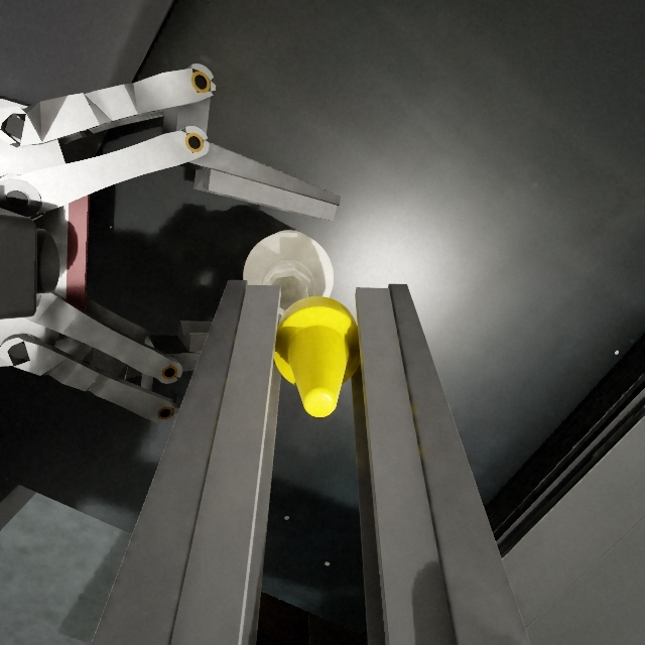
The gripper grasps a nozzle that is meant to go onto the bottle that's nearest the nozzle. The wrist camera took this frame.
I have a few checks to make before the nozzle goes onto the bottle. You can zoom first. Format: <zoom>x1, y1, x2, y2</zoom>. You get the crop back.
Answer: <zoom>200, 170, 430, 400</zoom>
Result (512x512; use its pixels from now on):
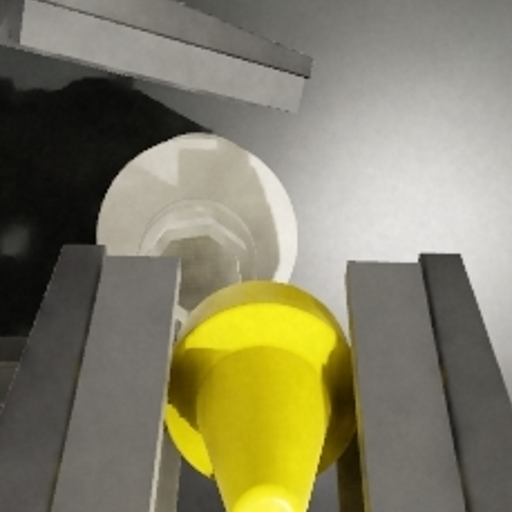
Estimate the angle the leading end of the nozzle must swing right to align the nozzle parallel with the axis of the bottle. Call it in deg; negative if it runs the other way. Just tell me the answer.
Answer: -4
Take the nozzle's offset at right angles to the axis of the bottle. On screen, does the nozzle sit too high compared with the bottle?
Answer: No
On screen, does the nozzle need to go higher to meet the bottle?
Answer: Yes
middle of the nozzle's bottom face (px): [261, 365]
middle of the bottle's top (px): [196, 280]
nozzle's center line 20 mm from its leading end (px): [264, 439]
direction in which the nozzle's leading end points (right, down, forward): [-0.03, -0.29, 0.96]
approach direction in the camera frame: [-0.09, -0.27, 0.96]
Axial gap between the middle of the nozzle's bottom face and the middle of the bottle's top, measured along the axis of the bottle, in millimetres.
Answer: Can't tell exactly from nearly end-on: about 14 to 25 mm. A look from the side would help.
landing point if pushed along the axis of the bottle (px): [250, 322]
